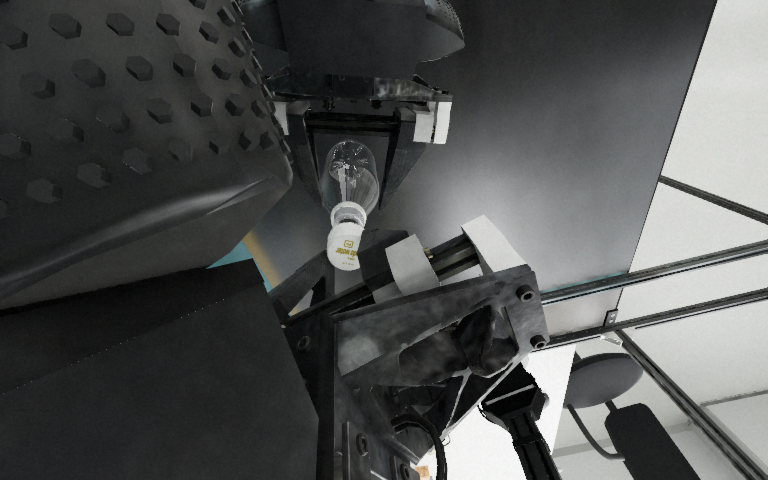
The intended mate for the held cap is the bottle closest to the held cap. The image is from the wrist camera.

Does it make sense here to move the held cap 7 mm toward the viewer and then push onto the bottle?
Not yet. That move goes the wrong way. Swing the held cap's tail end 4° away from the viewer, pivoting on its leading end. Move the held cap 7 mm away from the viewer. Then slide it straight on.
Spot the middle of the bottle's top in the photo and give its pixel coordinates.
(347, 230)
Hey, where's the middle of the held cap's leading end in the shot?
(348, 240)
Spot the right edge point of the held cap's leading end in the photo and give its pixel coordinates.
(369, 241)
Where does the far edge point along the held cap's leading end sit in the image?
(347, 258)
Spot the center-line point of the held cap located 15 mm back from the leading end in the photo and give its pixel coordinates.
(348, 250)
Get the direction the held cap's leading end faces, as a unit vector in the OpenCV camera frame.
[-0.12, -0.48, 0.87]
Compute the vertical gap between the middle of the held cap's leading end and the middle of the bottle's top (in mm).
27 mm
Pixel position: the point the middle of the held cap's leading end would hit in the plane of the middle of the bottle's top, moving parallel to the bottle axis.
(349, 222)
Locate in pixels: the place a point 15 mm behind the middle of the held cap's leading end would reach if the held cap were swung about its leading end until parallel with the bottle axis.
(348, 252)
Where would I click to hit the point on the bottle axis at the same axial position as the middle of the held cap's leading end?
(347, 248)
